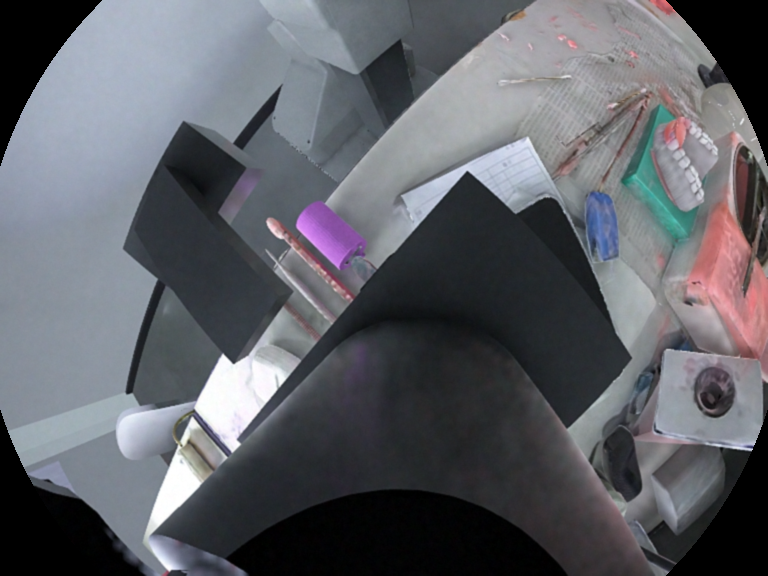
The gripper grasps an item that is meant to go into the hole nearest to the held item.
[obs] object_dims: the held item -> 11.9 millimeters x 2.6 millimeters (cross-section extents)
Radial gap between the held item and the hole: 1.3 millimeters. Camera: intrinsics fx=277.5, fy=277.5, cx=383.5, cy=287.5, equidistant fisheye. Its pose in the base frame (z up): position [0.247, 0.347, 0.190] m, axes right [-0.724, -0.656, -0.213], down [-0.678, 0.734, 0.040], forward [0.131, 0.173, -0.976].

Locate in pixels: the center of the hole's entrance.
[353, 255]
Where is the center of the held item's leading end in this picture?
[352, 258]
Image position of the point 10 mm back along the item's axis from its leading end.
[364, 269]
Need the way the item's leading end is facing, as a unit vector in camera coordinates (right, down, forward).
[-0.72, -0.68, 0.14]
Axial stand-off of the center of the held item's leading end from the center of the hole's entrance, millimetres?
2.5 mm
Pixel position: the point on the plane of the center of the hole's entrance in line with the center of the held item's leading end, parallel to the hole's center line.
[349, 255]
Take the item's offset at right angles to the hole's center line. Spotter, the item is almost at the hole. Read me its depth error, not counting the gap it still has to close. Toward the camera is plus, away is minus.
+5.1 mm
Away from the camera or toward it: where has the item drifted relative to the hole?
Toward it
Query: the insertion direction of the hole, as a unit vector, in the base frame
[1.00, 0.00, 0.00]
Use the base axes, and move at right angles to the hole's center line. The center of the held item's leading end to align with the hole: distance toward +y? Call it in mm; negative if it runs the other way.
-0.7
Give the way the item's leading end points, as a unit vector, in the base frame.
[1.00, 0.00, -0.01]
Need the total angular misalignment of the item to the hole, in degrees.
0 degrees
